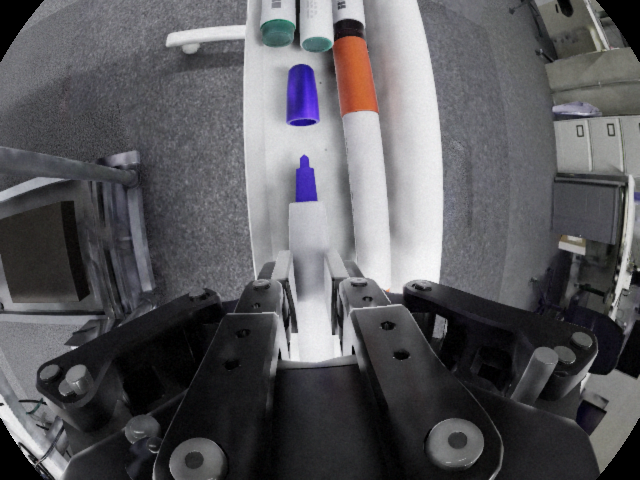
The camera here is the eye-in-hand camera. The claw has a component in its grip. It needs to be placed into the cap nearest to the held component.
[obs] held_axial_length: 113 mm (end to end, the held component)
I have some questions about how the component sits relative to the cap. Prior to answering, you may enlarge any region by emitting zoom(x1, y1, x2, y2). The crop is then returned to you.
zoom(230, 90, 370, 230)
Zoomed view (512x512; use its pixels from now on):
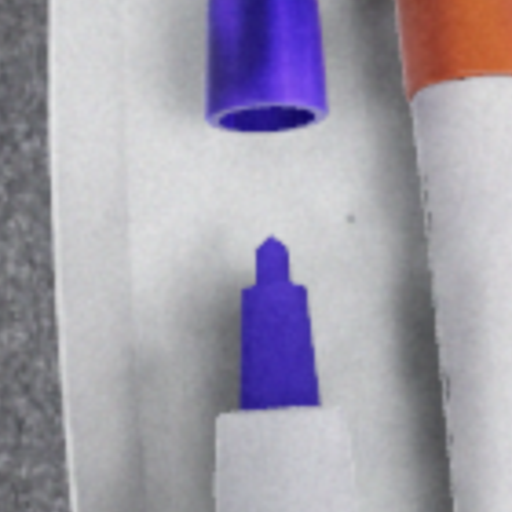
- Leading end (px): (271, 233)
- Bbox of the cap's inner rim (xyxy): [219, 106, 314, 131]
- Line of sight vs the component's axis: 76 degrees
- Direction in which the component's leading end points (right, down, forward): [-0.06, -0.99, -0.10]
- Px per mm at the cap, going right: 8.1
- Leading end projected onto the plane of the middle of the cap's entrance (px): (265, 120)
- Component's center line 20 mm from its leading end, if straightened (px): (279, 395)
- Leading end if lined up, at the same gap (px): (272, 233)
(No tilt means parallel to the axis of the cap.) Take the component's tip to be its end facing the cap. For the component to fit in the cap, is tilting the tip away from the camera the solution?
No
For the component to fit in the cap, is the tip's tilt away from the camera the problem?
Yes
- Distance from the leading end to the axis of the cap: 0.3 mm
